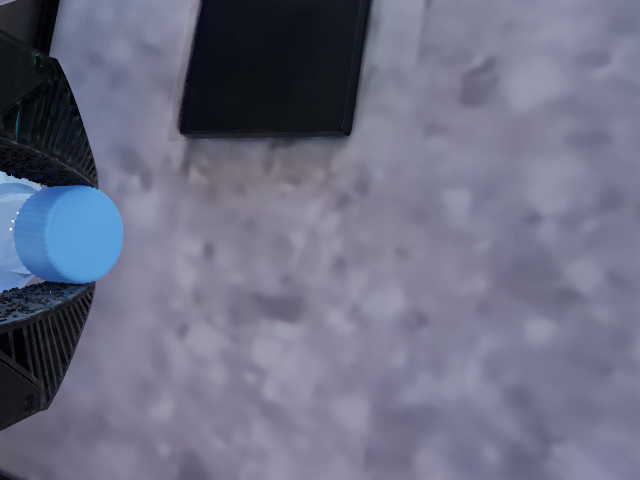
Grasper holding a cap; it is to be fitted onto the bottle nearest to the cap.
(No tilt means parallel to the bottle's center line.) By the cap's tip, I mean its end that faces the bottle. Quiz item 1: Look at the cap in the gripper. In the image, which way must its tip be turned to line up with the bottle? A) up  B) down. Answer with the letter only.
A

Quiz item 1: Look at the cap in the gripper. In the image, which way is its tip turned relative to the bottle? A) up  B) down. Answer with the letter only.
B

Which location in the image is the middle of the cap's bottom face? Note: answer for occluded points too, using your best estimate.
[57, 234]

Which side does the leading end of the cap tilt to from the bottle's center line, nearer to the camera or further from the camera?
nearer

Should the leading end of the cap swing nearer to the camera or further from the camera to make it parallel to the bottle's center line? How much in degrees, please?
3° further

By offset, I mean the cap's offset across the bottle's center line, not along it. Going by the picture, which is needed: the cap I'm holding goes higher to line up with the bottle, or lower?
lower

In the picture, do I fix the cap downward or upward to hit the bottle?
Fix it downward in the picture.

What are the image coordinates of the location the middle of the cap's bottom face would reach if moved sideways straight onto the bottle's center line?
[42, 235]

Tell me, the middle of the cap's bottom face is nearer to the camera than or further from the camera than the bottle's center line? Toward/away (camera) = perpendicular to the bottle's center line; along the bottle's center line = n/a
further

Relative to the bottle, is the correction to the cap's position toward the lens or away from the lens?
Toward the lens

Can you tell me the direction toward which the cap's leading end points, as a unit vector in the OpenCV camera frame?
[-0.88, -0.02, 0.47]

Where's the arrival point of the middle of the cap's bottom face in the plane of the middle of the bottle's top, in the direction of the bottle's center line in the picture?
[47, 233]

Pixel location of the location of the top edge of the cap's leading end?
[61, 187]

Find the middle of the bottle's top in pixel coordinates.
[32, 234]
